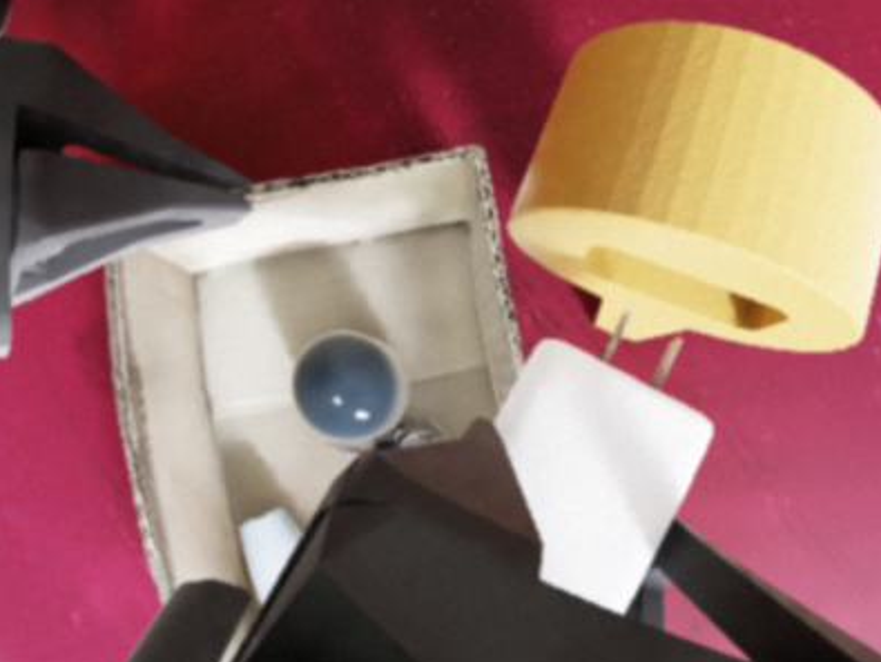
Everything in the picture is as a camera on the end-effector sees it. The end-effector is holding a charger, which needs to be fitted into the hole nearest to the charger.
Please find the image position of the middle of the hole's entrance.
(680, 291)
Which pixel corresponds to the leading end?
(652, 327)
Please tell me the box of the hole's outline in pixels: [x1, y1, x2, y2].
[578, 240, 799, 332]
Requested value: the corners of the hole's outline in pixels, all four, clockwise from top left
(593, 240), (799, 317), (749, 332), (578, 269)
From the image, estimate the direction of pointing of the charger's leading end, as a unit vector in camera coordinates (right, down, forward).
[0.47, -0.82, 0.34]
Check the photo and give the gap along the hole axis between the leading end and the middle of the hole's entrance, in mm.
10 mm
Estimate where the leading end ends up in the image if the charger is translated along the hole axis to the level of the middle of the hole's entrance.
(665, 286)
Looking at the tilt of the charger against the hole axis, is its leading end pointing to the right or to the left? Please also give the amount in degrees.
right, 7 degrees
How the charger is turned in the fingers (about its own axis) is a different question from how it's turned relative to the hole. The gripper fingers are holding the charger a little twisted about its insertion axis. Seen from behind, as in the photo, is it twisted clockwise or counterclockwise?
Counterclockwise
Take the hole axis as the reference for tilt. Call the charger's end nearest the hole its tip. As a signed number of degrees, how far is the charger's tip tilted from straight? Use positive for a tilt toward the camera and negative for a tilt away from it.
-9°
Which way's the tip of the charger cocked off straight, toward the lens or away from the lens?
Away
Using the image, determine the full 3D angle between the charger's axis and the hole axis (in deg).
11 degrees
